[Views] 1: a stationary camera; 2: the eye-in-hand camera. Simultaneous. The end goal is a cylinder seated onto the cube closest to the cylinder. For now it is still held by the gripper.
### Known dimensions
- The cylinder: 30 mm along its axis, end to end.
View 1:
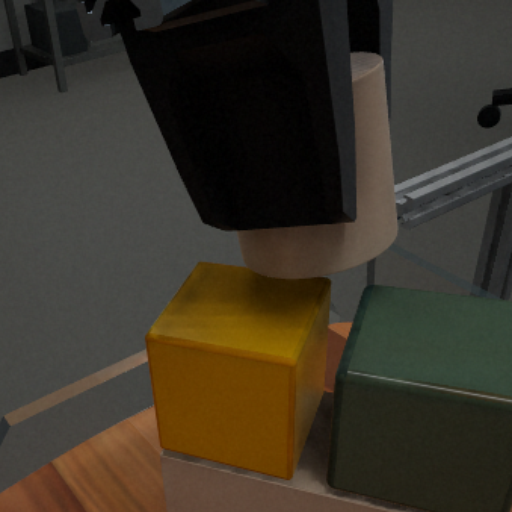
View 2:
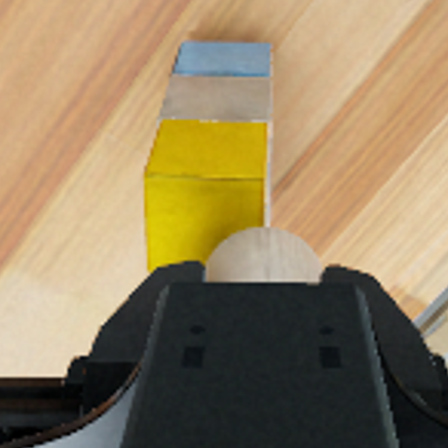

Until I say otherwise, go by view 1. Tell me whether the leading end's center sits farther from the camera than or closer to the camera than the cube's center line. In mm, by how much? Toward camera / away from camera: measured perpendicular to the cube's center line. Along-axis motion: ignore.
farther, 11.1 mm

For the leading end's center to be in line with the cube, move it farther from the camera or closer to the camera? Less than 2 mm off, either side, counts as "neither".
closer

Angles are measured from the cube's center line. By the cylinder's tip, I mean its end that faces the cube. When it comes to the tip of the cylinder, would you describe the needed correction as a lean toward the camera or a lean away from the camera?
Away

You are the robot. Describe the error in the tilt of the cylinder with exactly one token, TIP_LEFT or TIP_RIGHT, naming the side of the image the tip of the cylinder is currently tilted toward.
TIP_RIGHT
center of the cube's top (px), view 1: (240, 303)
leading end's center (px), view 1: (317, 242)
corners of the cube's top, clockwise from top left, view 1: (197, 258), (333, 275), (295, 361), (141, 334)
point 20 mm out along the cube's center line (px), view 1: (238, 203)
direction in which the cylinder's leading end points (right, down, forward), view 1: [0.28, 0.81, 0.51]
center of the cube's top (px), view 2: (204, 228)
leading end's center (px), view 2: (263, 282)
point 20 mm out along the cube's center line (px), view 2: (195, 279)
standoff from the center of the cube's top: 6.4 mm
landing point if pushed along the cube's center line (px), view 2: (264, 266)
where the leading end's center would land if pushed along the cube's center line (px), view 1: (316, 272)

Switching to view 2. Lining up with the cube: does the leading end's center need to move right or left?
left
